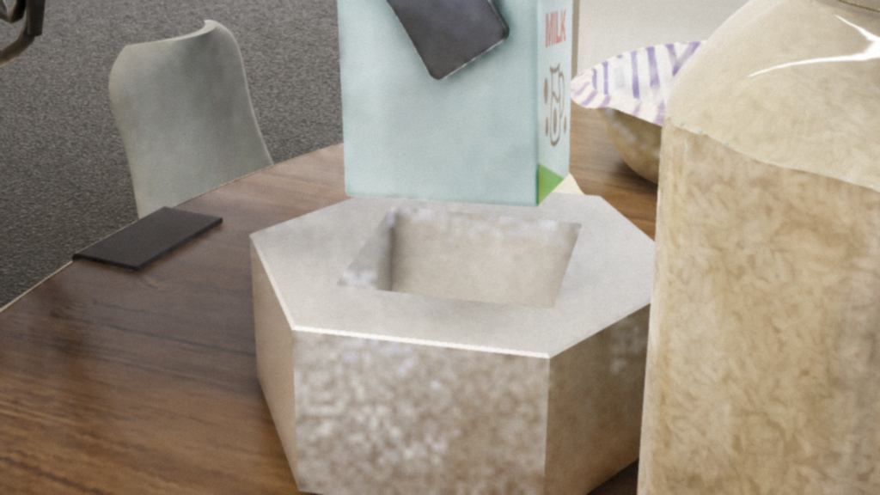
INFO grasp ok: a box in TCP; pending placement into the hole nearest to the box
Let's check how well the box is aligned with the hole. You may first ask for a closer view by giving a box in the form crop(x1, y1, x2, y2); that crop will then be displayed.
crop(280, 0, 740, 460)
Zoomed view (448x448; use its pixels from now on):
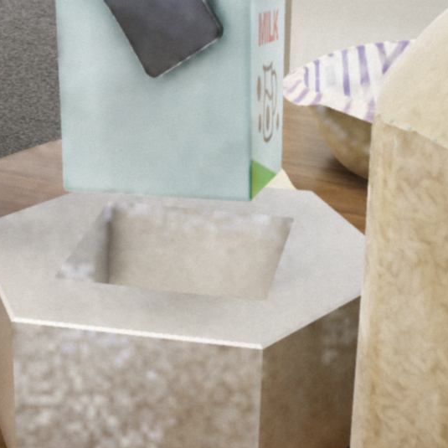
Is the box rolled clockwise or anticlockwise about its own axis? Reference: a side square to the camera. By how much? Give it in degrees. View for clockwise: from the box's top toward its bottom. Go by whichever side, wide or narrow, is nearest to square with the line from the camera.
13° clockwise
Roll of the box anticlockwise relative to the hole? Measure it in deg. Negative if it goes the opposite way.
-1
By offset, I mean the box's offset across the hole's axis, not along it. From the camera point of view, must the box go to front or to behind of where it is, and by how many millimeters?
To front, 4.4 mm
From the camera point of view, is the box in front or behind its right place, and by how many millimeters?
Behind, 4.4 mm
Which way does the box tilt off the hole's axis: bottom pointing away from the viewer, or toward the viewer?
Toward
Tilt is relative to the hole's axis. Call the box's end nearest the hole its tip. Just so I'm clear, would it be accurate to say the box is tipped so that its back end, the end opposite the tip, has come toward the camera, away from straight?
No
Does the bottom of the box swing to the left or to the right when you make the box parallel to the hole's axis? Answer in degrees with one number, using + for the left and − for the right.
+1
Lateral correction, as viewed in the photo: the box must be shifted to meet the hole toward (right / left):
Right
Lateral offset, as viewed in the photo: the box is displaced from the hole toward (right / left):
Left
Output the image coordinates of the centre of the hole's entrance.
(180, 246)
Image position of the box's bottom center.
(177, 184)
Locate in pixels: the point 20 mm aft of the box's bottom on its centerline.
(177, 111)
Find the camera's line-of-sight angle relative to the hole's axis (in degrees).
67
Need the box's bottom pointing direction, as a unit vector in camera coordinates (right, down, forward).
[0.01, 0.98, 0.22]
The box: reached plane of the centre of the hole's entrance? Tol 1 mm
No
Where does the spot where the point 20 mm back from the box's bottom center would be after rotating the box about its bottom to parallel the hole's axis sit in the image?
(178, 114)
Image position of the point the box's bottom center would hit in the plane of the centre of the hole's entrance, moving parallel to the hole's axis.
(176, 240)
